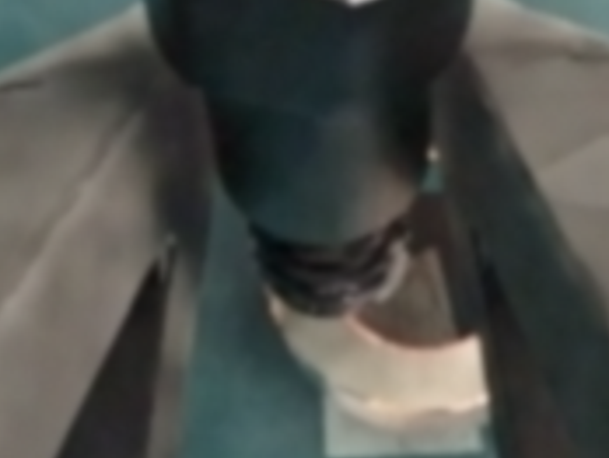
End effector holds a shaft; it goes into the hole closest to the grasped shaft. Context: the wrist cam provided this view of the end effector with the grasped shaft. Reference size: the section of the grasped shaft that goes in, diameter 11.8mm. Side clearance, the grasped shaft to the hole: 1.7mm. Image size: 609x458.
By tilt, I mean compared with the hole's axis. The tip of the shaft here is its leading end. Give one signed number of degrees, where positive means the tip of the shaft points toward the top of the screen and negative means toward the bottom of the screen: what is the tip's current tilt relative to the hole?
-10
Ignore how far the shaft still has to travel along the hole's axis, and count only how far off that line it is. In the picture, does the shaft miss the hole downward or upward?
It misses downward in the picture.
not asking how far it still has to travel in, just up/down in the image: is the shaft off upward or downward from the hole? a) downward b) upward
a
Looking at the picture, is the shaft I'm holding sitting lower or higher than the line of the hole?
lower
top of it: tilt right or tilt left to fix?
left
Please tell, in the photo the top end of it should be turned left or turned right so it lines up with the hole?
left
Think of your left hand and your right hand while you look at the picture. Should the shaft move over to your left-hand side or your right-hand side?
It should move over to the right-hand side.
